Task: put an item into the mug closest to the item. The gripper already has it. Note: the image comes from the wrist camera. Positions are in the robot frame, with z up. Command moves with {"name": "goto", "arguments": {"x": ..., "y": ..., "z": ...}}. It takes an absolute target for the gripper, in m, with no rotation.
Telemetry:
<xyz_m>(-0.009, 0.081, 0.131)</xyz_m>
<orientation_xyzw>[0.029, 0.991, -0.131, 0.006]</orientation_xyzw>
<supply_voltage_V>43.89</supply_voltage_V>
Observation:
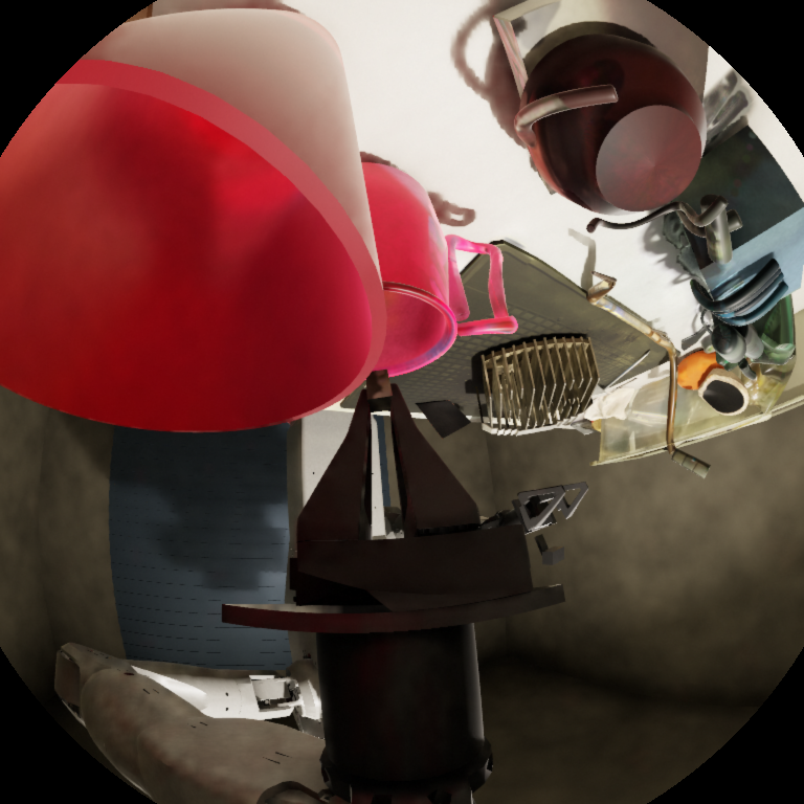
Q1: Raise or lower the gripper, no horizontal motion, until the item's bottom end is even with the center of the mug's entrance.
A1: {"name": "goto", "arguments": {"x": -0.009, "y": 0.081, "z": 0.109}}
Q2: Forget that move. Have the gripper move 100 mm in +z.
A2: {"name": "goto", "arguments": {"x": -0.009, "y": 0.081, "z": 0.231}}
